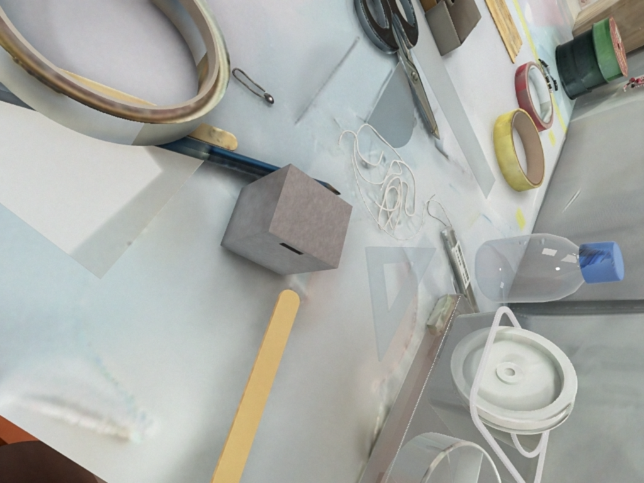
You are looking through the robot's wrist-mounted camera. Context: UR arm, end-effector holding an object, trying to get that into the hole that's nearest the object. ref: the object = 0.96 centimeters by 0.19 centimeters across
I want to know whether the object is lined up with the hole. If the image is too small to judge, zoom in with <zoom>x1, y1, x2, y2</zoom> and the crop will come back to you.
<zoom>190, 170, 400, 380</zoom>
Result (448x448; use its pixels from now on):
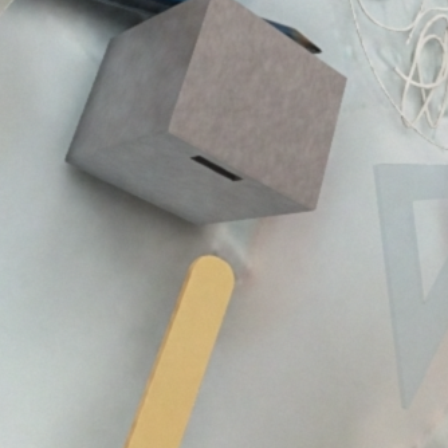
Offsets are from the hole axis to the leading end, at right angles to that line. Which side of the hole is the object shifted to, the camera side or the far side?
The far side, 6.7 mm.
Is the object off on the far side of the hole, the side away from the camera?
Yes
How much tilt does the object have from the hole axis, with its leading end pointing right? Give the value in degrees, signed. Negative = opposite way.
4
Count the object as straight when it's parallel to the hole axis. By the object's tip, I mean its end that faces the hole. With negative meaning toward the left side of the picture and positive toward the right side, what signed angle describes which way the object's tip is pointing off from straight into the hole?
+4°
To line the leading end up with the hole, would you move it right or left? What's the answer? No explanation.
left
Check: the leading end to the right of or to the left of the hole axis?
right
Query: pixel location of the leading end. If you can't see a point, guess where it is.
(218, 259)
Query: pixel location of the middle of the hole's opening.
(216, 168)
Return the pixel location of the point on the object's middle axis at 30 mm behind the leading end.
(162, 416)
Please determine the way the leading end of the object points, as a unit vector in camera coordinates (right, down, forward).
[0.29, -0.87, 0.40]
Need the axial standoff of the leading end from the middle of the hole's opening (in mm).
15.0 mm
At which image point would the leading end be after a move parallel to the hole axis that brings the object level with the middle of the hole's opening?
(238, 186)
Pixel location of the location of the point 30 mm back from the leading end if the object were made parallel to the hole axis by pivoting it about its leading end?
(172, 419)
